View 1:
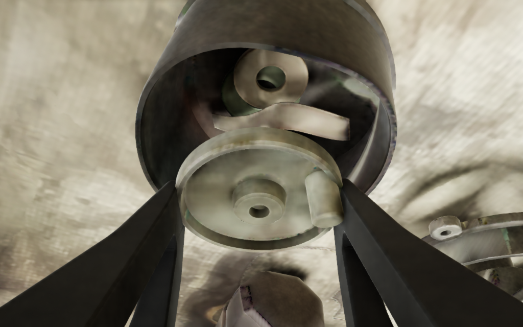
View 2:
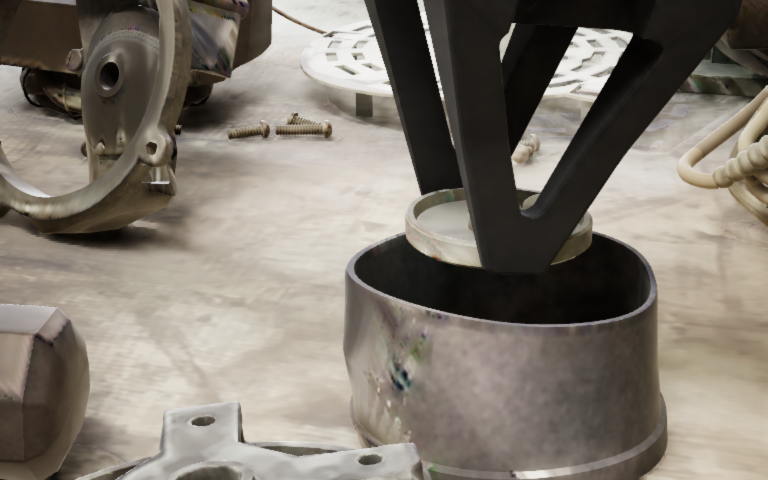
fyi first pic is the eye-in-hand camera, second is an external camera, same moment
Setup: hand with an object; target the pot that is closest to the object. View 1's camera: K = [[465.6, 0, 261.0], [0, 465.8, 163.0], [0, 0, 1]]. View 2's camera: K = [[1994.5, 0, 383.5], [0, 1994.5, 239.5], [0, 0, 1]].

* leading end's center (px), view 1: (258,188)
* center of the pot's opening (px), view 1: (259,161)
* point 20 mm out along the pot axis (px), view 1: (260,217)
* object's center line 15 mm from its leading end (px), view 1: (258,234)
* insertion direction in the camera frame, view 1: [-0.01, -0.68, 0.74]
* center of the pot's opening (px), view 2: (505,268)
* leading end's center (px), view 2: (495,238)
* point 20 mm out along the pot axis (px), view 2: (511,187)
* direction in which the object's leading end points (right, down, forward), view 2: [-0.01, 0.94, 0.33]
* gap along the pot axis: 0.75 cm
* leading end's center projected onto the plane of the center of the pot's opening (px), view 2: (493,268)
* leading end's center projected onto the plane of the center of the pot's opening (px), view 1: (258,169)

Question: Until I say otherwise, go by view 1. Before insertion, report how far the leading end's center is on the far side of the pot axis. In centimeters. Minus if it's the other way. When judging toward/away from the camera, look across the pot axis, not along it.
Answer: +0.29

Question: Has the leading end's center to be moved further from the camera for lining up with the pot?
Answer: no

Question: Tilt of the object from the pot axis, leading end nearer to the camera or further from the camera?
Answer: nearer

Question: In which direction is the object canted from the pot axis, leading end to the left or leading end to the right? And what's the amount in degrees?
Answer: right, 1 degree

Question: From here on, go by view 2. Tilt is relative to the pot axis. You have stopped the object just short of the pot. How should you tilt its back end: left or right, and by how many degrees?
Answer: Right, 2°

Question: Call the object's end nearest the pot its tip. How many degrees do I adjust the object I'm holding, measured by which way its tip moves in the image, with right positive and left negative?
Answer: -2°
